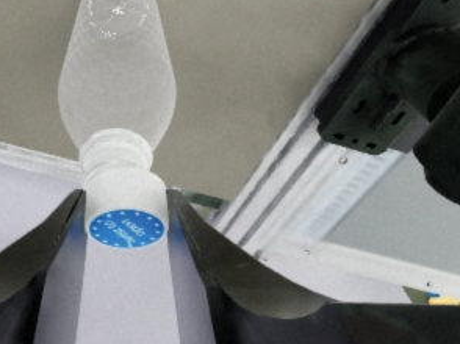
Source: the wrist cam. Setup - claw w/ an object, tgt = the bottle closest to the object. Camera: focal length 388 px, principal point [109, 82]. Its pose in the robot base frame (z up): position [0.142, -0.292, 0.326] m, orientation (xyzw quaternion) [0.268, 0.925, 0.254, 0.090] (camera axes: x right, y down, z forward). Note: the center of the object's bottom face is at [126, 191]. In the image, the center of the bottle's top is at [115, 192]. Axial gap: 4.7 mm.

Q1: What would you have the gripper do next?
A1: Swing the object's back end 9° toward the camera, pivoting on its leading end. Move the object 4.3 mm left and 5.5 mm away from the camera. Then slide it straight on.
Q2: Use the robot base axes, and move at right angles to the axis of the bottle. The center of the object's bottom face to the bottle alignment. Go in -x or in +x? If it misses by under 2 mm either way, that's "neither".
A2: +x
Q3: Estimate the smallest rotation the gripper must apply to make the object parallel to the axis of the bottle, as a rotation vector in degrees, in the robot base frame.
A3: [8, -5, 0]
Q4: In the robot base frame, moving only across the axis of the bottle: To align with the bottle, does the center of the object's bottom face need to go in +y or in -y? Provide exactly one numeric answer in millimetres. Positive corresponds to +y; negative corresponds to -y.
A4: +2.3
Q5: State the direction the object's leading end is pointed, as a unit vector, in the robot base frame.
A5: [-0.08, -0.14, -0.99]
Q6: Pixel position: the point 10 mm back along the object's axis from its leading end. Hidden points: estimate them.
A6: [126, 215]
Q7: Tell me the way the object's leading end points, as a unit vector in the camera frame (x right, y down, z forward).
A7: [0.02, -0.65, 0.76]
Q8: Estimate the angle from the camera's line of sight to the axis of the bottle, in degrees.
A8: 47
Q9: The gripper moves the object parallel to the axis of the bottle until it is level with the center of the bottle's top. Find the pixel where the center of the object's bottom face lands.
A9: [126, 182]
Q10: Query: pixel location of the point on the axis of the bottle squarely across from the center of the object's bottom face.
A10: [114, 201]
